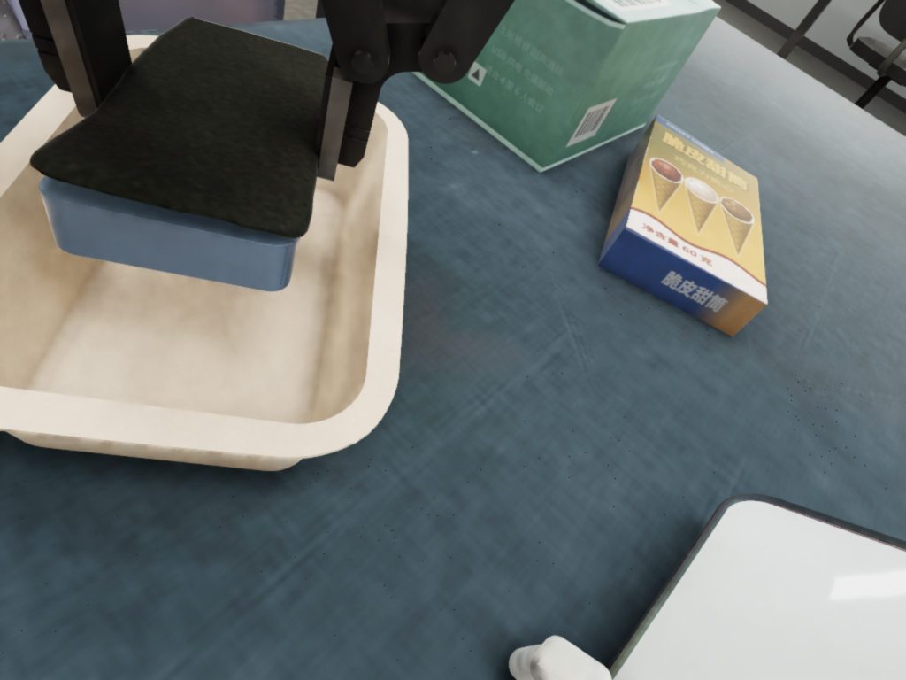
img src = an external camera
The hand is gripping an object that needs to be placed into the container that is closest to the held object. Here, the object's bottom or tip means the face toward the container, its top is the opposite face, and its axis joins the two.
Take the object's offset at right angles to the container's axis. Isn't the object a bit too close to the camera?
No
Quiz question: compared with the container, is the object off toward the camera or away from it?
Away from it
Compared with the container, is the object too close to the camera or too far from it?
Too far
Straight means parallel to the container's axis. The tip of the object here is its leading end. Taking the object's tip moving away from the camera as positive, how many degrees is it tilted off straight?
-4°
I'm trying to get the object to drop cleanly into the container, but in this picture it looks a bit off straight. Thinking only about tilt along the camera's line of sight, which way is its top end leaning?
Away from the camera
